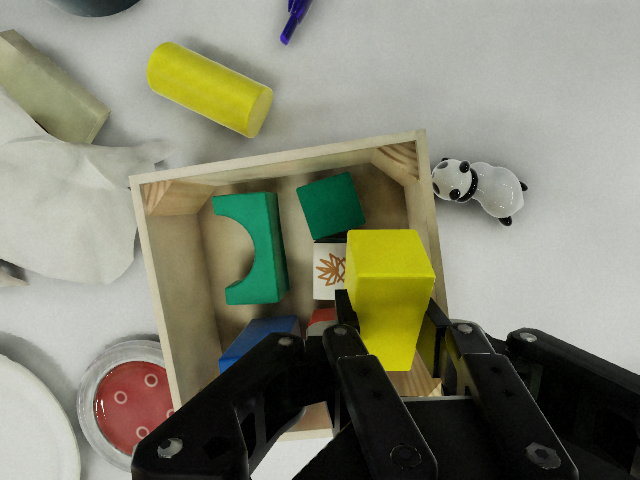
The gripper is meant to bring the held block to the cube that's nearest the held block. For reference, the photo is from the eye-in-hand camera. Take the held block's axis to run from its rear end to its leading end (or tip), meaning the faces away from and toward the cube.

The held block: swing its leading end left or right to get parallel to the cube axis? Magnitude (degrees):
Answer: 5.0° right

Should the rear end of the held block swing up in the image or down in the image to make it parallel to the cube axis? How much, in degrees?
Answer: 32.5° up

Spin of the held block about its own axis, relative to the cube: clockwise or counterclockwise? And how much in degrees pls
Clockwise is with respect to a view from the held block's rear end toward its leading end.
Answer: 0.7° clockwise

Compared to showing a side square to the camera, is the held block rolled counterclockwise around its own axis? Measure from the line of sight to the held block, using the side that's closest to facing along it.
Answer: No
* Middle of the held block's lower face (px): (375, 280)
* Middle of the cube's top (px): (341, 272)
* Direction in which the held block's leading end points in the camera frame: [-0.02, -0.62, 0.78]
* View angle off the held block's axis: 45.5°

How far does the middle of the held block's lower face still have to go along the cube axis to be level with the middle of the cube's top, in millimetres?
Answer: Can't tell exactly when looking along the axis: roughly 6 to 26 mm. A side view would help.
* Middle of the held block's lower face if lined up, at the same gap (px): (340, 279)
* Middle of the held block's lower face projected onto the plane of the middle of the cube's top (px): (373, 272)
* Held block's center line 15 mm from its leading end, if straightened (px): (377, 287)
